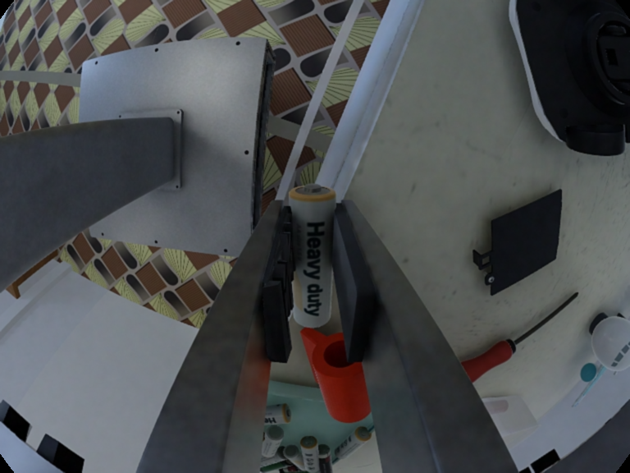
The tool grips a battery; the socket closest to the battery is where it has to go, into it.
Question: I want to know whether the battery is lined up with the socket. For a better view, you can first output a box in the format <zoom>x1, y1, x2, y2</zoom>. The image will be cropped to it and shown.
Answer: <zoom>150, 170, 430, 450</zoom>
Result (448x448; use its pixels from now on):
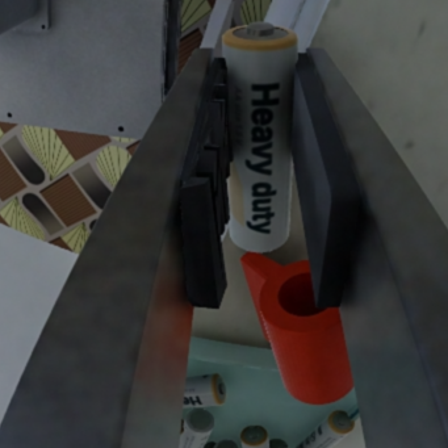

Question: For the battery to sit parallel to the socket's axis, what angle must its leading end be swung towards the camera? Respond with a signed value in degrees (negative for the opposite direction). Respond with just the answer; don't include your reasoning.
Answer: +2

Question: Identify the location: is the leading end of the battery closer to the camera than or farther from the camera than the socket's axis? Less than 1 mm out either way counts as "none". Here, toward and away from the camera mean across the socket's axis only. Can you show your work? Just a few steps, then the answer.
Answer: Leading end at (259, 234), socket at (306, 293)
Gap along the axis ≈ 22.5 mm
Pushed straight in, it lands at (274, 293)
Its miss has a component of 6.8 px farther from the camera
Scale that way ≈ 2.73 px/mm
Offset = 6.8 / 2.73 = 2.5 mm
Answer: Farther

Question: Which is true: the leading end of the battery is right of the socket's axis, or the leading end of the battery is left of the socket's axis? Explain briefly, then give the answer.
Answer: Leading end at (259, 234), socket at (306, 293)
Gap along the axis ≈ 22.5 mm
Pushed straight in, it lands at (274, 293)
Its miss has a component of 31.7 px left
Scale that way ≈ 3.71 px/mm
Offset = 31.7 / 3.71 = 8.5 mm
Answer: Left

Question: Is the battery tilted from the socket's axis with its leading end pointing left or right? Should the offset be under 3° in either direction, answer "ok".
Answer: Left

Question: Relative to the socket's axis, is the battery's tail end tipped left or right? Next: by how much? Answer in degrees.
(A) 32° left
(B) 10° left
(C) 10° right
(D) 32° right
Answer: C

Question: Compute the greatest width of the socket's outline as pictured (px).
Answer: 58 px

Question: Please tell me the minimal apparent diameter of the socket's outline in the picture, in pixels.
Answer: 43 px

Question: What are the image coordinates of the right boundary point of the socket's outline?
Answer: (335, 286)

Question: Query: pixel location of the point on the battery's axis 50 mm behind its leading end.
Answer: (260, 26)

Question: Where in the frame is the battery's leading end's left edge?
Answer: (229, 236)

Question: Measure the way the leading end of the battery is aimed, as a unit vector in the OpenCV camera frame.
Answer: [-0.01, 0.91, 0.42]

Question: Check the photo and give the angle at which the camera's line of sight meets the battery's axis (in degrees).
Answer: 48°
